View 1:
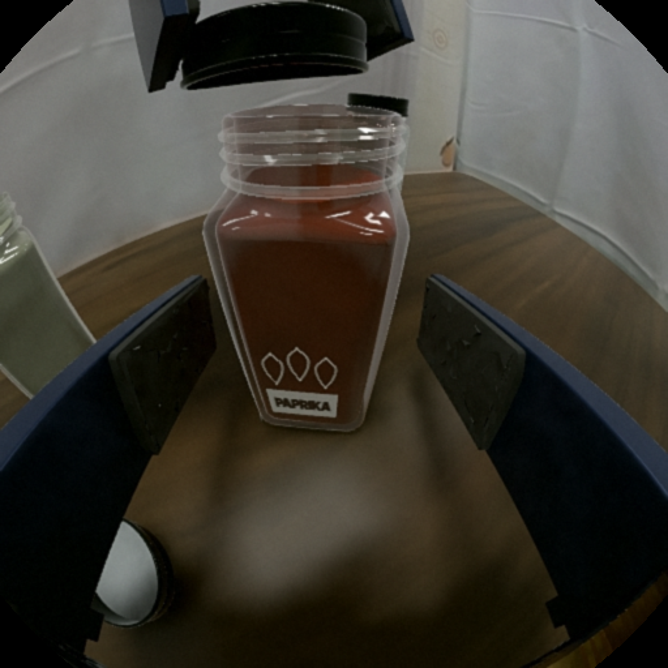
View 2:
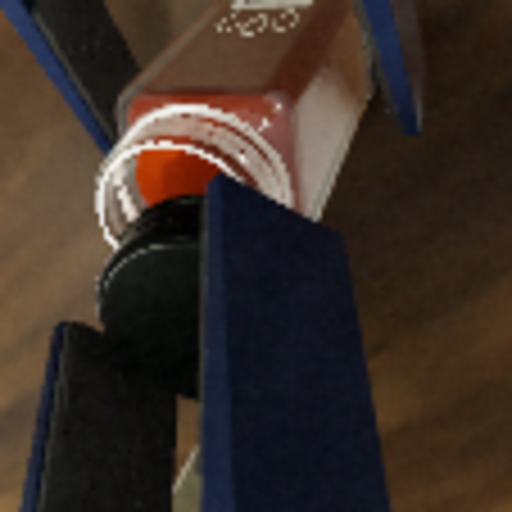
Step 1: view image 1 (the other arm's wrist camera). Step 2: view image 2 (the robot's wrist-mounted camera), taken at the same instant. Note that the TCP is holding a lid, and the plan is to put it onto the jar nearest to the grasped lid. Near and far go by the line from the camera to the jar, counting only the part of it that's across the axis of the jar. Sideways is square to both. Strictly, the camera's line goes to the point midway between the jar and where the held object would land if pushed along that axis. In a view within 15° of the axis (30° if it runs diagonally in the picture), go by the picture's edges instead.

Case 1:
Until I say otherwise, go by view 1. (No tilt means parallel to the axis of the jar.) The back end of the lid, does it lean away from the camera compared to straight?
Yes
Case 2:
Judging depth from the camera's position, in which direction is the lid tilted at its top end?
Away from the camera's position
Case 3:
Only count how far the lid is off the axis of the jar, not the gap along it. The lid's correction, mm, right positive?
8 mm
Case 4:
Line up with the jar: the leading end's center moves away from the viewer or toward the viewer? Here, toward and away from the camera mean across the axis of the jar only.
toward
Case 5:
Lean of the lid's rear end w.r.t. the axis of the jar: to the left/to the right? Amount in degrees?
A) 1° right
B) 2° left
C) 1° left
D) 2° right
B
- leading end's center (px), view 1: [274, 75]
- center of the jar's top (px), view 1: [312, 107]
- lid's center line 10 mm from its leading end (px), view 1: [272, 36]
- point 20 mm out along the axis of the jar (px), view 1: [314, 17]
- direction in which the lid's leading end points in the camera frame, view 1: [0.00, 0.69, 0.72]
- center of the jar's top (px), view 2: [178, 221]
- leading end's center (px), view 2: [219, 285]
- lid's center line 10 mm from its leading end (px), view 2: [203, 318]
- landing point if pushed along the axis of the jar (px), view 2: [232, 262]
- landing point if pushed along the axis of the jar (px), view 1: [275, 106]
